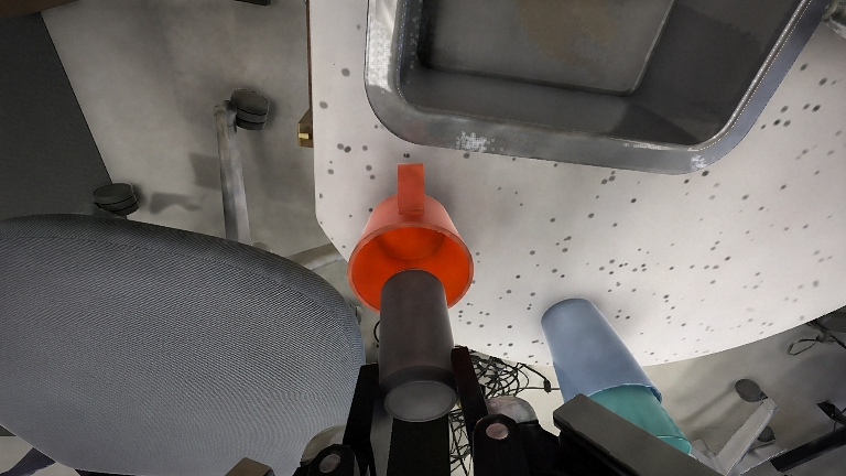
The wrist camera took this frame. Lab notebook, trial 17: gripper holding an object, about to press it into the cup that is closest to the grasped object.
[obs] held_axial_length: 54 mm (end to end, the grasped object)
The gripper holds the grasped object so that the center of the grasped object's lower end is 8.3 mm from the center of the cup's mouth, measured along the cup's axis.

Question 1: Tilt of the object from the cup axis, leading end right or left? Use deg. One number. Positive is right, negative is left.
-1
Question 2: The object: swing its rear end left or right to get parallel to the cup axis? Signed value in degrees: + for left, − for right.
1
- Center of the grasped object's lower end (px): (412, 288)
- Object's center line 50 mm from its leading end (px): (419, 391)
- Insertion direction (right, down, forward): [-0.05, -0.57, 0.82]
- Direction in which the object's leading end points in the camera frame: [-0.07, -0.56, 0.83]
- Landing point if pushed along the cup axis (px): (411, 276)
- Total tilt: 1°
